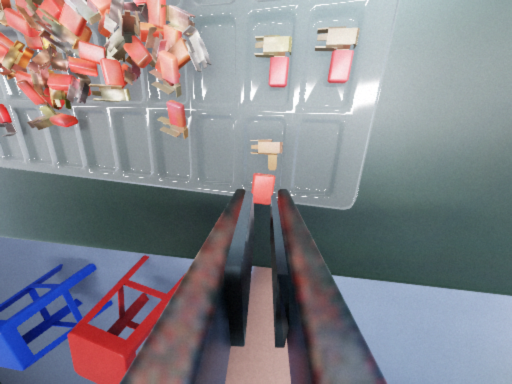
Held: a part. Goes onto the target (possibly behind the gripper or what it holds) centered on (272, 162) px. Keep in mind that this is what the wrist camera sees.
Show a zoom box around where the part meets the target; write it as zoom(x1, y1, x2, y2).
zoom(190, 140, 290, 240)
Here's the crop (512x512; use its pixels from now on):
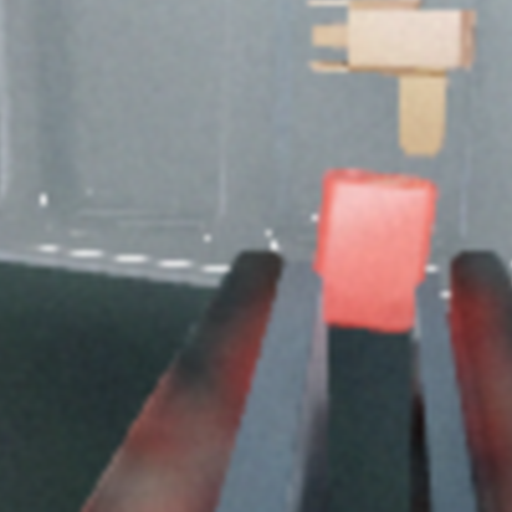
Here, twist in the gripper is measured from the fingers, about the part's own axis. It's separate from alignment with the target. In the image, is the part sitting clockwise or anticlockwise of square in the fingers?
clockwise
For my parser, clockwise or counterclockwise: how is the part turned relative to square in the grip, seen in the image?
clockwise
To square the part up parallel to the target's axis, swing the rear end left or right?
Left
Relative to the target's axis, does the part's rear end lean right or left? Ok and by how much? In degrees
Right, 10.1°
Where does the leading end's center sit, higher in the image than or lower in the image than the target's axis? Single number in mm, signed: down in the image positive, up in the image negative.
+5.8
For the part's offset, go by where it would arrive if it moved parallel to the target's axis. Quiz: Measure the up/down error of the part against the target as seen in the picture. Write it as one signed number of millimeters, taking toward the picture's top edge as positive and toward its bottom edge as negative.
-5.8 mm
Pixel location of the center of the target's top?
(421,115)
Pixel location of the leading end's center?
(372,241)
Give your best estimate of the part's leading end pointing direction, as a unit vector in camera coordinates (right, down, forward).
[0.05, -0.32, 0.94]
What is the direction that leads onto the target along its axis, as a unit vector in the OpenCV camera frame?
[0.22, -0.29, 0.93]
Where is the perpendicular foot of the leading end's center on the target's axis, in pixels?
(372,166)
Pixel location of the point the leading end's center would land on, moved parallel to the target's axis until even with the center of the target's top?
(419,174)
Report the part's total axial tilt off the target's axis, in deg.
10.3°
